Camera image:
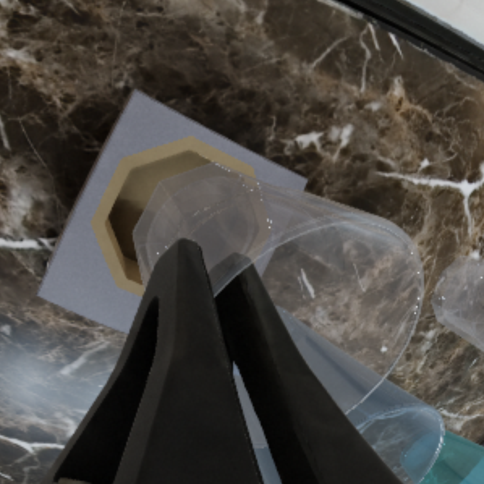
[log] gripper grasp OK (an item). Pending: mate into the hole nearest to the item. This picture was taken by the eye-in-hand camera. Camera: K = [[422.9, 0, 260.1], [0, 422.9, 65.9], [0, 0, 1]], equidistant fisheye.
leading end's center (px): (205, 231)
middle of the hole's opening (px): (184, 228)
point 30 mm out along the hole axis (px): (198, 247)
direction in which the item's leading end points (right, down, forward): [-0.44, -0.04, 0.90]
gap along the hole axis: 7 mm
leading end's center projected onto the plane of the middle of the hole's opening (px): (202, 227)
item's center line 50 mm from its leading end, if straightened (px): (239, 269)

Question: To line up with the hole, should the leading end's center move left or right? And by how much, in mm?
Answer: left, 8 mm

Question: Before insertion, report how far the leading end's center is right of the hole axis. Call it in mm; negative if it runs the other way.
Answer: 8

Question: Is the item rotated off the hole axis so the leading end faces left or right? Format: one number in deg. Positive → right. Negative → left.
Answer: -6

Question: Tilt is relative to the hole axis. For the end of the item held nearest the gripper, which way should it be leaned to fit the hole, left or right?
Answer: left

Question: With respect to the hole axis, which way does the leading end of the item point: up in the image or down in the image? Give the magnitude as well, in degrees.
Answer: up, 8°

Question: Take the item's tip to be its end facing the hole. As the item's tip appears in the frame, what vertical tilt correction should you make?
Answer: Tip tilted down
